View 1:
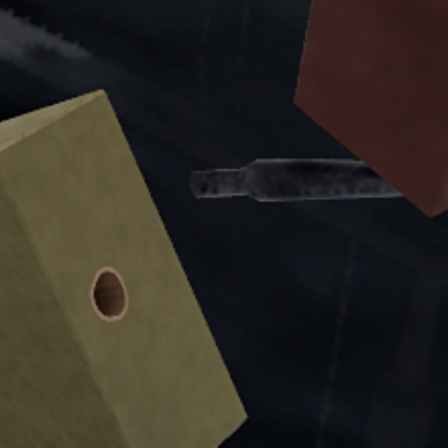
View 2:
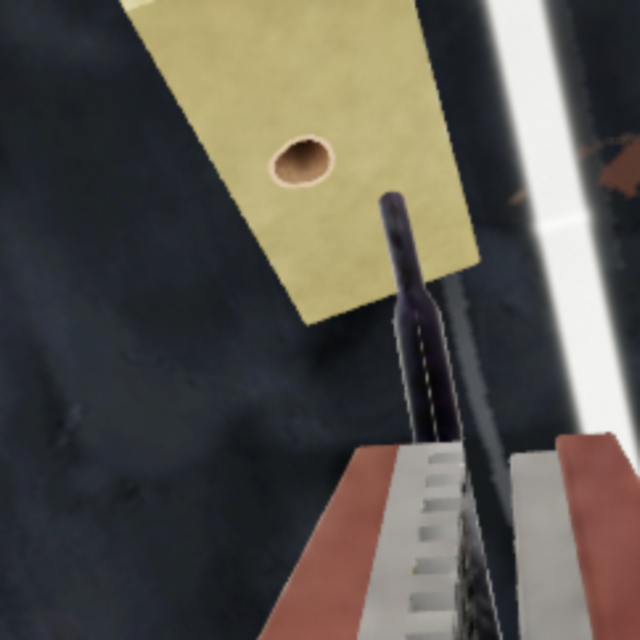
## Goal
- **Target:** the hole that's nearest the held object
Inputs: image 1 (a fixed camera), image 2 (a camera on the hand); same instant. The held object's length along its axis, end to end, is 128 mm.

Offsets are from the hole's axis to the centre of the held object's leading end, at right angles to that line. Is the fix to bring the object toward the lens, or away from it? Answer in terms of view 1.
Toward the lens, 3 mm.
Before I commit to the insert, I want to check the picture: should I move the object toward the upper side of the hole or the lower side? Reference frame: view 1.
Move it toward the lower side in the picture.
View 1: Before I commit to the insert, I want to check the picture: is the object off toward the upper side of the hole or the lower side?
It's off toward the upper side in the picture.
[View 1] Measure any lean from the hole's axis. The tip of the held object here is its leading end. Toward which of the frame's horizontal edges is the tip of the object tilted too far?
Toward the top edge
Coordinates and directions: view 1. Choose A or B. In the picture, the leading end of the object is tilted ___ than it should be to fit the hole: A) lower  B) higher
B
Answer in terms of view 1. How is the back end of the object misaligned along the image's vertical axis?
Tilted down
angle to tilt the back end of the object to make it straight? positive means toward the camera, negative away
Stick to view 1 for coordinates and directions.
-4.3°
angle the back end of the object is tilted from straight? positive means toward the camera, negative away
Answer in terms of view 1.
+4.3°
